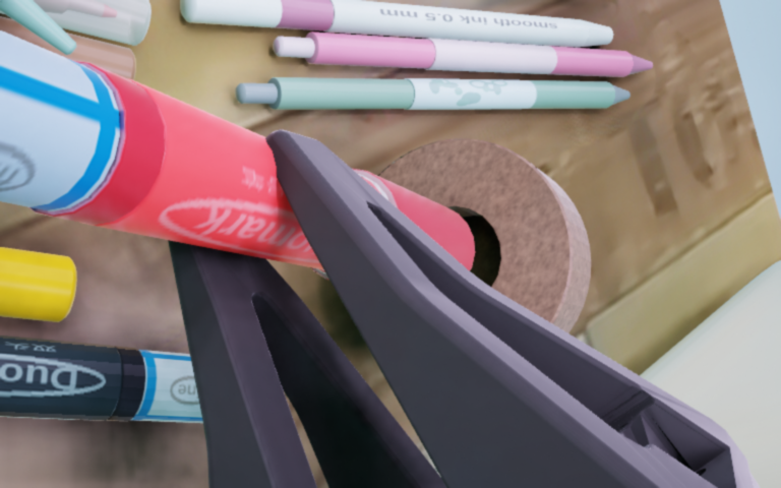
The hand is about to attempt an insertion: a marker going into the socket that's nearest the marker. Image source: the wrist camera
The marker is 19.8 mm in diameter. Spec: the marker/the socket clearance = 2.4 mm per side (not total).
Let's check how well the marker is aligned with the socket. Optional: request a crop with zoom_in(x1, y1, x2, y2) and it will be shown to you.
zoom_in(360, 150, 590, 380)
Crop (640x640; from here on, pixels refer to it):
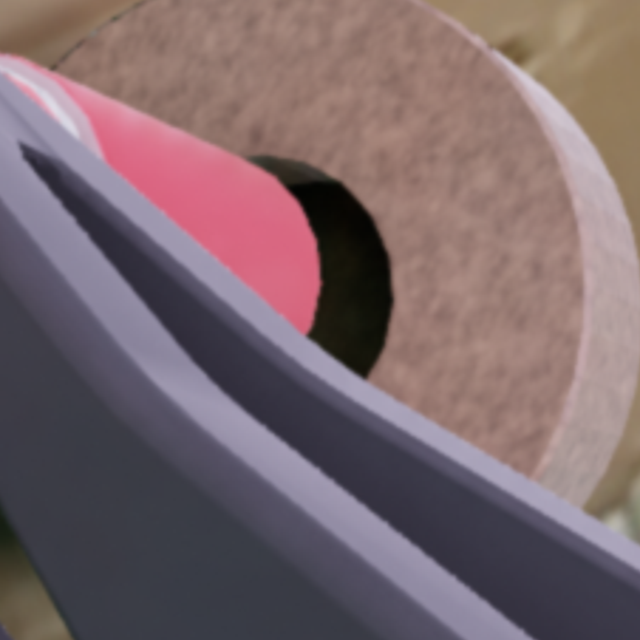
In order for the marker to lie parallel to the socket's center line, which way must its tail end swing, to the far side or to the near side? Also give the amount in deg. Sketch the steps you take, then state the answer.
If it were straight, the marker would be seen about 22° from end-on
It's seen about 21° from end-on
Its tail end leans 22 - 21 = 1° to the near side, so its leading end points to the far side
Final answer: Far side, 1°
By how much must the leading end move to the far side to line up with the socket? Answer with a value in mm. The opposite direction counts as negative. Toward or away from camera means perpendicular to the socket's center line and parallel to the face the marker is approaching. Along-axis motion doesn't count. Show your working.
Leading end at (200, 281), socket at (253, 298)
Gap along the axis ≈ 22.1 mm
Pushed straight in, it lands at (293, 309)
Its miss has a component of 41.1 px to the near side
Scale that way ≈ 11.0 px/mm
Offset = 41.1 / 11.0 = 3.7 mm
Final answer: 3.7
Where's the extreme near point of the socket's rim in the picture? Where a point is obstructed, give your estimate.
(387, 339)
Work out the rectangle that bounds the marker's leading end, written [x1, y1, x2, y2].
[82, 154, 323, 409]
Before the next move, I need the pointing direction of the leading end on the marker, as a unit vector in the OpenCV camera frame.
[0.38, 0.11, 0.92]
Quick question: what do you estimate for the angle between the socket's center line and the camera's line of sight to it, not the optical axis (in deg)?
21°
